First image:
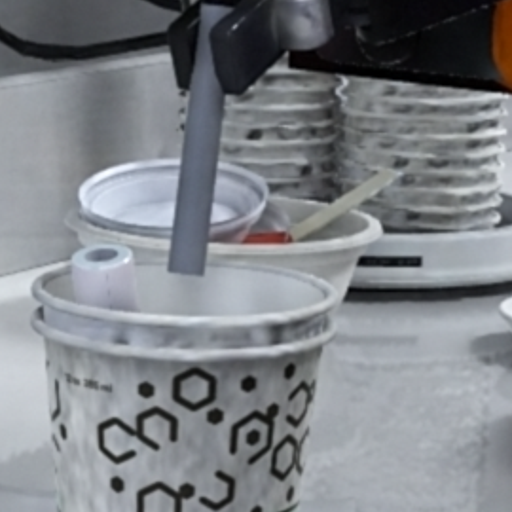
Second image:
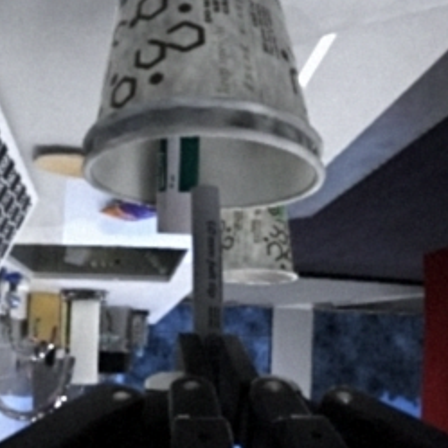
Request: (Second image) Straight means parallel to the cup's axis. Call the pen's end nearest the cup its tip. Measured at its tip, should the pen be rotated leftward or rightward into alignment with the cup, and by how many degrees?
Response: Rightward, 2°
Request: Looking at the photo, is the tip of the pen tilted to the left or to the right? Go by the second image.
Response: To the left.
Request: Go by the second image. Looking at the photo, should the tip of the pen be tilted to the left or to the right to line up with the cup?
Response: To the right.
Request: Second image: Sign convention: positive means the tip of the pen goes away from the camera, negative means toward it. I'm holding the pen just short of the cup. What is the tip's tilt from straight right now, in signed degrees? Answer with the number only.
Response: 9
